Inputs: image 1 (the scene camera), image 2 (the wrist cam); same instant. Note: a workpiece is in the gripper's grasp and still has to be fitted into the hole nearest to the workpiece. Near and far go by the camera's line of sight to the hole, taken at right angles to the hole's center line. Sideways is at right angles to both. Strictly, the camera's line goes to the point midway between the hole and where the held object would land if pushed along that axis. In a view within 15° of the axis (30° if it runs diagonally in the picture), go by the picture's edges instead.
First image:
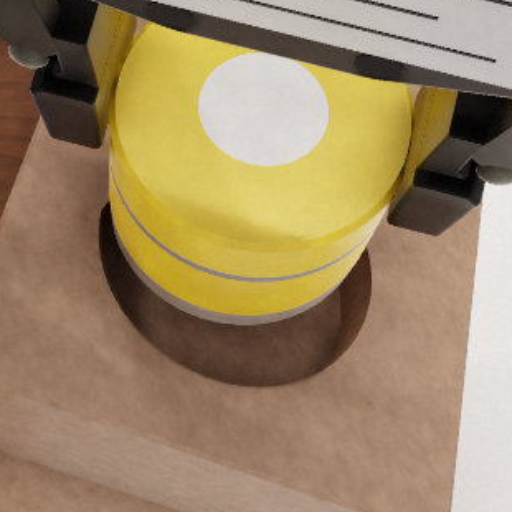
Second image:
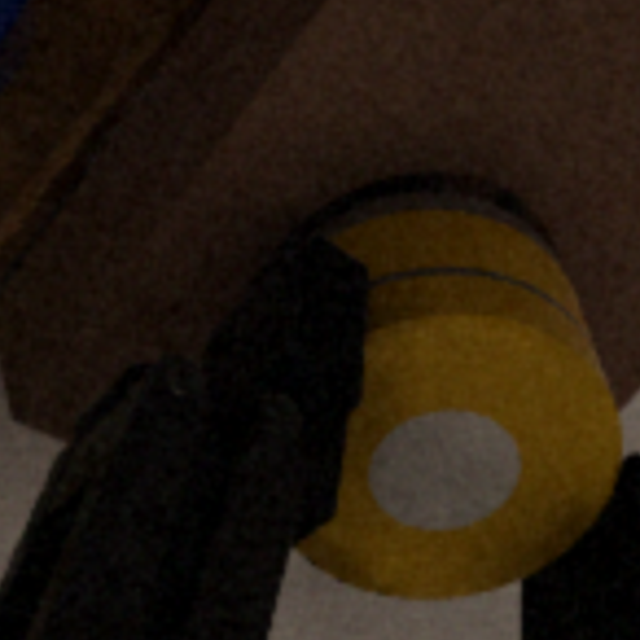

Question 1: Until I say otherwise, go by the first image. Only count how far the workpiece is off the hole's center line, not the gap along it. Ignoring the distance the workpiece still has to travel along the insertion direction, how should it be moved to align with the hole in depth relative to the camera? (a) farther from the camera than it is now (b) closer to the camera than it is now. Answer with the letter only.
b

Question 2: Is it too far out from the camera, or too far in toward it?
Too far out from the camera, 1.8 mm.

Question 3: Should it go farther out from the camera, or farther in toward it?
Farther in toward the camera, 1.8 mm.

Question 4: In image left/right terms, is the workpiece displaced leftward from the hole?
Yes

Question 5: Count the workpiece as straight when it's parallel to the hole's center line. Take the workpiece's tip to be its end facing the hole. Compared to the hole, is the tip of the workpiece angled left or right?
Right.

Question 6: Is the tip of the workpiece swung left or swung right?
It's swung right.

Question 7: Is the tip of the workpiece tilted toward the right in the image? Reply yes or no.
yes

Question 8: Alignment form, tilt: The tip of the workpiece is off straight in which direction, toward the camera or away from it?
The tip is off straight by 11° away from the camera.
